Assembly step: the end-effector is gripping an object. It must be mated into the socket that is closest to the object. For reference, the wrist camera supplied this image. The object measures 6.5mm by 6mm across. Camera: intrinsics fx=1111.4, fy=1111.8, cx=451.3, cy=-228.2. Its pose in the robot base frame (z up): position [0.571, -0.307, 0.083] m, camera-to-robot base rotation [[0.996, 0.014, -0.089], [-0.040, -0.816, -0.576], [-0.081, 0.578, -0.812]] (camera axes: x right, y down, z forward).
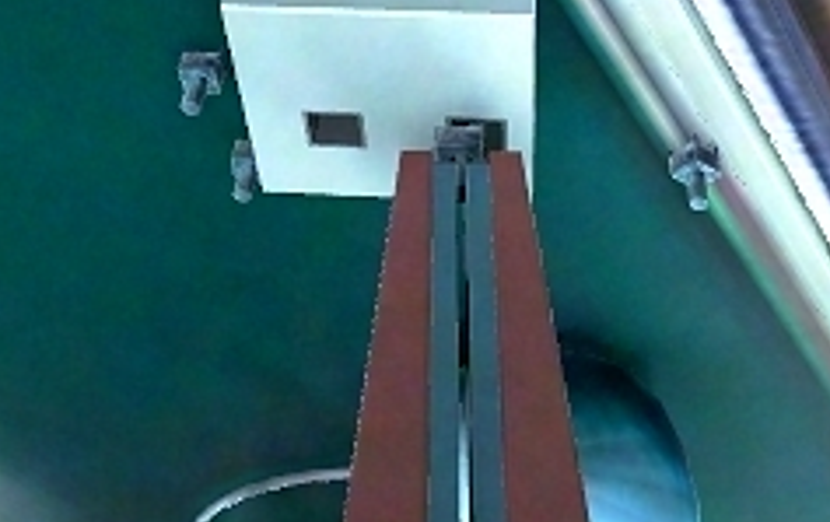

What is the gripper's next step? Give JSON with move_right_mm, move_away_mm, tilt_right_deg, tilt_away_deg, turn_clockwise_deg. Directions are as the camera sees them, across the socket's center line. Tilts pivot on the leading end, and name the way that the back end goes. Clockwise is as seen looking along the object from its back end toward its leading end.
{"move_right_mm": 2.1, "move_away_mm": 2.4, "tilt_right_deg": -3, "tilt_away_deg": 11, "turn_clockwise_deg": 5}

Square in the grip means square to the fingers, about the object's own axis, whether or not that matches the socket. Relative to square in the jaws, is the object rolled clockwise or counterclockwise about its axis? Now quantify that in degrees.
Hard to tell from this view: somewhere between 5° clockwise and 24° counterclockwise. I'd look again from closer, or from another side.

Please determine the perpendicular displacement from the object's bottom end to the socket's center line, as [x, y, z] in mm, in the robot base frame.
[1.9, -2.6, 0.0]

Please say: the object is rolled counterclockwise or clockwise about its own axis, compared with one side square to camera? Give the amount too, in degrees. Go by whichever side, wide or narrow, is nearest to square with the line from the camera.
Unclear from this view: probably between 10° clockwise and 19° counterclockwise. A closer look or another angle would help.

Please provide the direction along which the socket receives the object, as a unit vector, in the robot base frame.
[0.00, 0.00, -1.00]
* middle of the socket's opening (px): [476, 135]
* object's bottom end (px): [462, 135]
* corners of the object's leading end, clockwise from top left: [436, 122], [483, 118], [487, 148], [441, 151]
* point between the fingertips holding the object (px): [460, 226]
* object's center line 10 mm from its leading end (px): [460, 190]
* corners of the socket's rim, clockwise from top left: [449, 119], [502, 121], [503, 152], [451, 149]
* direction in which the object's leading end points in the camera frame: [0.02, -0.42, 0.91]
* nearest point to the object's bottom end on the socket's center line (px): [476, 147]
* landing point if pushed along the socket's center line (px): [463, 123]
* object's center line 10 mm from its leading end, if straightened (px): [456, 199]
